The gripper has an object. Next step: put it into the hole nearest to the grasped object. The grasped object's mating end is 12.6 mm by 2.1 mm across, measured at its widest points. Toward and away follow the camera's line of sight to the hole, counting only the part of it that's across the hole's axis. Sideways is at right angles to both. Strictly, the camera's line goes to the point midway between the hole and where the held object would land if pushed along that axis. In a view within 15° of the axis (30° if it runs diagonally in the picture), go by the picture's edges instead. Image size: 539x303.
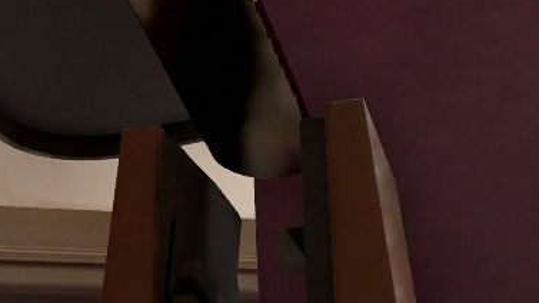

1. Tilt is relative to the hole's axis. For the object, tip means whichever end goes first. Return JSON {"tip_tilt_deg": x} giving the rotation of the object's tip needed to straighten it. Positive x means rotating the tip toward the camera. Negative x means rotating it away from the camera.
{"tip_tilt_deg": -5}
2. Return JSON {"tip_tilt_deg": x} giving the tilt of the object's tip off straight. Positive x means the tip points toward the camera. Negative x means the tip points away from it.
{"tip_tilt_deg": 5}
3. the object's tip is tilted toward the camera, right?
yes
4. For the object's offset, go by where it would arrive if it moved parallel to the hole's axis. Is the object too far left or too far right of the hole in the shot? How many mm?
Left, 2.8 mm
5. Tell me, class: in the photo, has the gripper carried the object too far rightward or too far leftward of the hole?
It has carried it too far leftward.
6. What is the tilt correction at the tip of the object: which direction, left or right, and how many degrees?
Right, 3°
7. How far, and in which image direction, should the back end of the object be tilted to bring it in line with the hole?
3° to the left
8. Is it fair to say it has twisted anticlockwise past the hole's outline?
No
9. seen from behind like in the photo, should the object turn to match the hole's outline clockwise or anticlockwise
anticlockwise
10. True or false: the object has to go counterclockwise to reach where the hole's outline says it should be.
True.
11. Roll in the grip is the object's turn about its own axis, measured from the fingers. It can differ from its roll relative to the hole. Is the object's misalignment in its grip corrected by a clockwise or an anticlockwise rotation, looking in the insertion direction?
Anticlockwise
